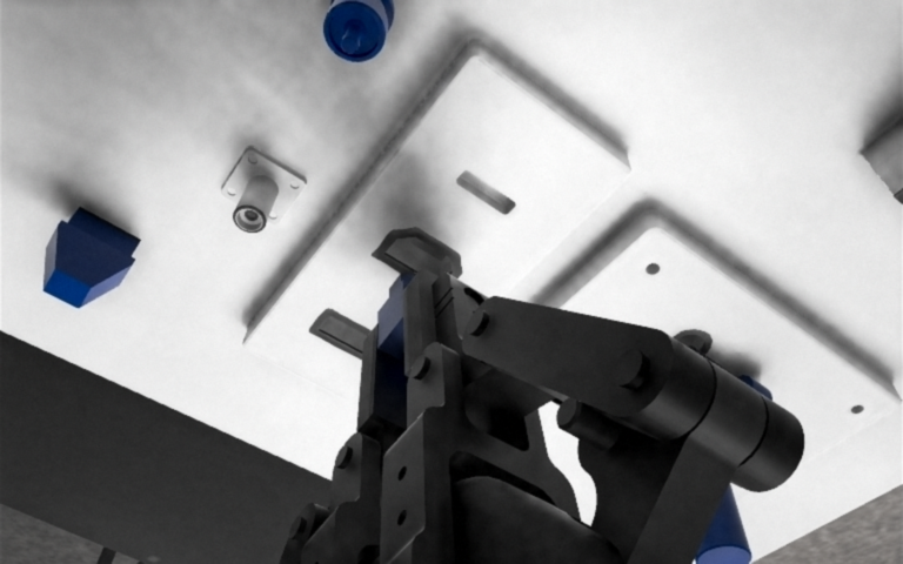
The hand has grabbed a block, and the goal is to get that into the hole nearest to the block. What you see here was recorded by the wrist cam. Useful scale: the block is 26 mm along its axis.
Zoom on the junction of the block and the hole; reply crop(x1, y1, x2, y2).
crop(350, 220, 500, 370)
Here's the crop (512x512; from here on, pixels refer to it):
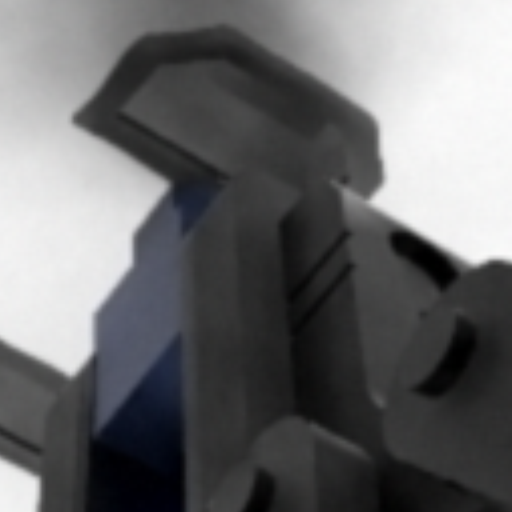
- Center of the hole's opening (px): (247, 135)
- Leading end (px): (245, 246)
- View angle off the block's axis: 33°
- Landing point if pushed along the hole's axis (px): (249, 206)

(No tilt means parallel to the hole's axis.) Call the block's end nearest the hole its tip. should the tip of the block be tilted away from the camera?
no

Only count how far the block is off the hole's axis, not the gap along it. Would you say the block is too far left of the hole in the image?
No

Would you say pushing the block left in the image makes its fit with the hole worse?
No

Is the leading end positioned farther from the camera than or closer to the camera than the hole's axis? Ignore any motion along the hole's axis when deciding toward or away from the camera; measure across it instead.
Farther

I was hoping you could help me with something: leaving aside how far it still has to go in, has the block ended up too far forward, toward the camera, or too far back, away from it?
back
